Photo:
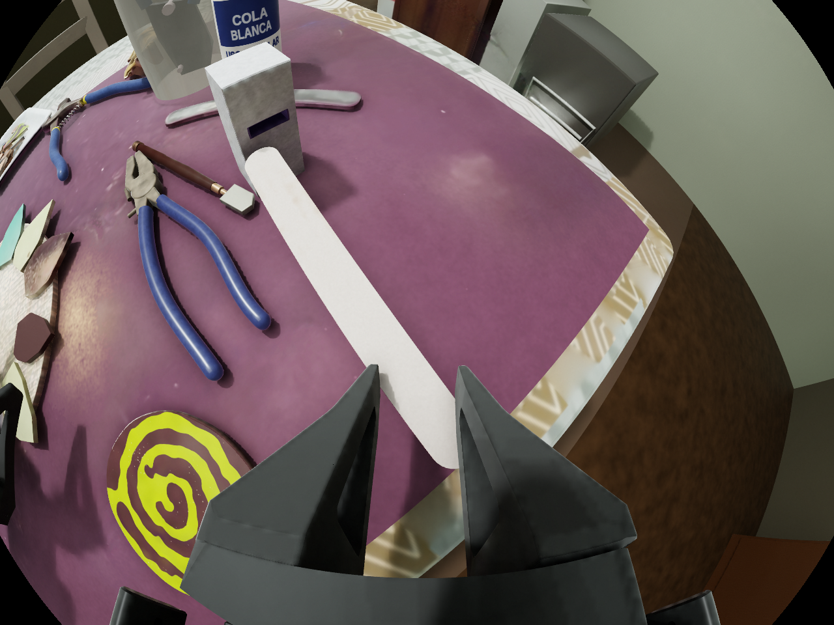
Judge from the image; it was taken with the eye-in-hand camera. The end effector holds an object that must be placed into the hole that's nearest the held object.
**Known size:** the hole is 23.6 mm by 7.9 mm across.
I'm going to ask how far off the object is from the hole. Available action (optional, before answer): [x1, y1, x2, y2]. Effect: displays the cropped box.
[160, 80, 330, 250]
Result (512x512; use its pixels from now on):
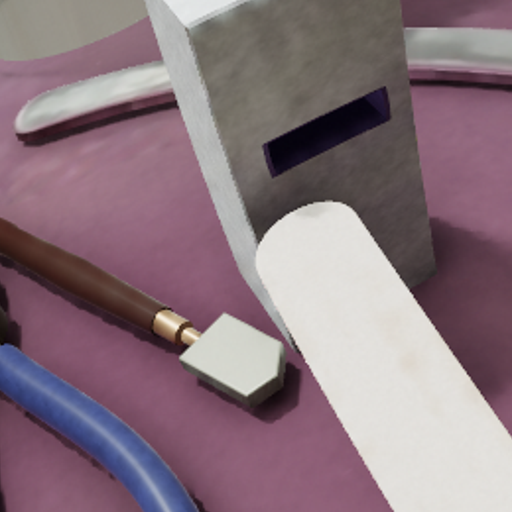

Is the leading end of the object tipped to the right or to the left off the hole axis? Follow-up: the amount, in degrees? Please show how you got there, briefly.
Leading end at [292, 220]
50 mm back along its center line: [402, 398]
If it were straight, that would be at [426, 391]
The difference has a component of 21.7 px to the left
At about 6.62 px/mm, that's 21.7 / 6.62 = 3.3 mm
Its back end leans asin(3.3 / 50) = 4° that way, so its leading end points to the right
=> Right, 4 degrees

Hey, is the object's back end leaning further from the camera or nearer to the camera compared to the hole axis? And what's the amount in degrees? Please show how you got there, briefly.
If it were straight, the object would be seen about 43° from end-on
It's seen about 40° from end-on
Its back end leans 43 - 40 = 3° nearer to the camera, so its leading end points further from the camera
=> Nearer, 3 degrees

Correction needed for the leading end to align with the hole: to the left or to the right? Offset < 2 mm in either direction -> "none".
Right

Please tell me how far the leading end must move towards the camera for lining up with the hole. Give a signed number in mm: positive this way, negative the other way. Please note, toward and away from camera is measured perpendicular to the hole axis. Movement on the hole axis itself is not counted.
1.5

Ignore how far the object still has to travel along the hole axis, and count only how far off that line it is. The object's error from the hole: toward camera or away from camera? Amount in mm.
Away from camera, 1.5 mm.

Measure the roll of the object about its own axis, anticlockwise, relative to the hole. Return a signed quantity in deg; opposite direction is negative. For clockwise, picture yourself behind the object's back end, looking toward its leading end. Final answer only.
8
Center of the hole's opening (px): [328, 131]
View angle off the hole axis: 40 degrees
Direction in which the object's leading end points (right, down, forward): [-0.58, -0.79, 0.19]
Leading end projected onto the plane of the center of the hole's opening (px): [268, 188]
